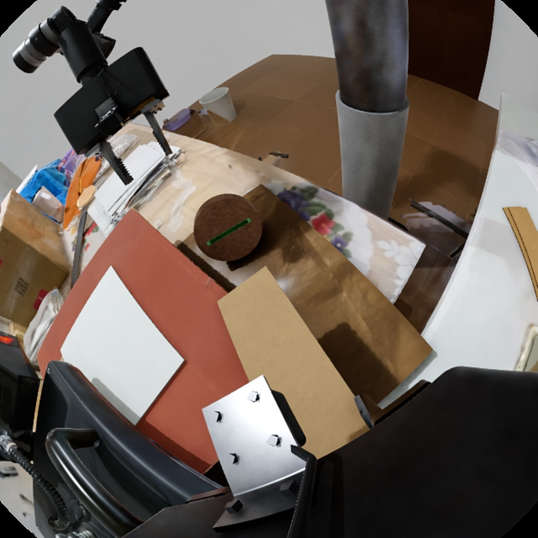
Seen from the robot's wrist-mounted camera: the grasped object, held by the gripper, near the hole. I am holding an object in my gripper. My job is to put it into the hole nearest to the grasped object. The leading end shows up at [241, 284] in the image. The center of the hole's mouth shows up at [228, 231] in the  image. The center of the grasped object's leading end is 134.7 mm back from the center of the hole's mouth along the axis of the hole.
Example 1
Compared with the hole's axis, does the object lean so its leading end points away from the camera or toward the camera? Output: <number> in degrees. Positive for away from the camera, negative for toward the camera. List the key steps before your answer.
If it were straight, the object would be seen about 39° from end-on
It's seen about 45° from end-on
Its rear end leans 45 - 39 = 6° away from the camera, so its leading end points toward the camera
So: -6
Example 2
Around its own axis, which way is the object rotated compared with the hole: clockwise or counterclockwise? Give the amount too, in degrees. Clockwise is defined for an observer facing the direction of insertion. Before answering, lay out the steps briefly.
Across its leading end, its midline runs from [217, 302] to [266, 266]
Matched to the hole, that would run from [216, 301] to [267, 268]
So it's rolled about 5° counterclockwise
So: Counterclockwise, 5 deg
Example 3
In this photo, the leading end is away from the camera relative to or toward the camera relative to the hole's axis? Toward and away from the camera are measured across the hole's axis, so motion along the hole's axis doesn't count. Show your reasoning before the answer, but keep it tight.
Leading end at [241, 284], hole at [228, 231]
Gap along the axis ≈ 134.7 mm
Pushed straight in, it lands at [226, 228]
Its miss has a component of 3.5 px toward the camera
Scale that way ≈ 0.61 px/mm
Offset = 3.5 / 0.61 = 5.7 mm
So: Toward
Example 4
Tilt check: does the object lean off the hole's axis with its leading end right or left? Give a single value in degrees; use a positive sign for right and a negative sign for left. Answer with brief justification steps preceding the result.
Leading end at [241, 284]
50 mm back along its center line: [260, 320]
If it were straight, that would be at [251, 320]
The difference has a component of 8.3 px right
At about 1.16 px/mm, that's 8.3 / 1.16 = 7.2 mm
Its rear end leans asin(7.2 / 50) = 8° that way, so its leading end points left
So: -8
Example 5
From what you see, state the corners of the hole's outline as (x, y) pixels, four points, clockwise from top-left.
[208, 241], [246, 219], [248, 222], [210, 244]
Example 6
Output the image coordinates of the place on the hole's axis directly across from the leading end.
[243, 288]
